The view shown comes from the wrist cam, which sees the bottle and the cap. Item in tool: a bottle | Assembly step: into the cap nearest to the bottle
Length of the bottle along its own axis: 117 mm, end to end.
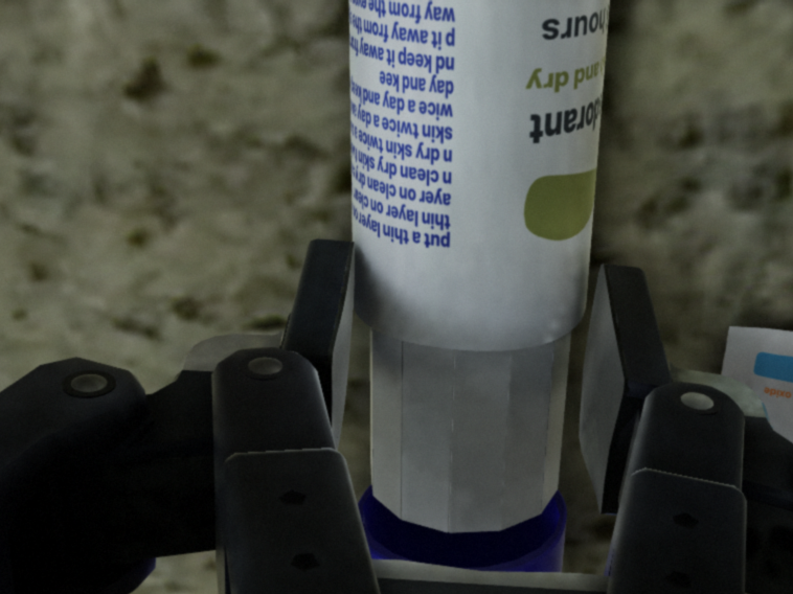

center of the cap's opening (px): (461, 510)
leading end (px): (463, 479)
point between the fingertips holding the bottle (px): (469, 310)
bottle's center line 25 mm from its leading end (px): (468, 349)
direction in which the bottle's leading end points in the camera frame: [-0.04, 0.88, 0.48]
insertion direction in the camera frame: [-0.03, 0.88, 0.47]
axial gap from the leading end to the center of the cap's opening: 5.2 mm
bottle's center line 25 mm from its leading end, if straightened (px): (466, 348)
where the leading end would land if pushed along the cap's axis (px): (463, 504)
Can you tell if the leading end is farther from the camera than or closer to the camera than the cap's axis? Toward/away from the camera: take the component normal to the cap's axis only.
farther
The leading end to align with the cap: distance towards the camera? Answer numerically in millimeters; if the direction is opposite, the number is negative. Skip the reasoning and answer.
2.1
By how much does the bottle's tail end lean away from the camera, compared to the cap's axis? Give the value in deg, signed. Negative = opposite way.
-1
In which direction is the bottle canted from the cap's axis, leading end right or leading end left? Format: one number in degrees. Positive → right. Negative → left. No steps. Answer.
-1
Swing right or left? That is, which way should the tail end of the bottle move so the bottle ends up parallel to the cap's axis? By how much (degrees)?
1° left
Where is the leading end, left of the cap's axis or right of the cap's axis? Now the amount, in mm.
0.3 mm right
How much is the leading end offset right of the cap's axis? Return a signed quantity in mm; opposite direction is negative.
0.3
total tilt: 1°
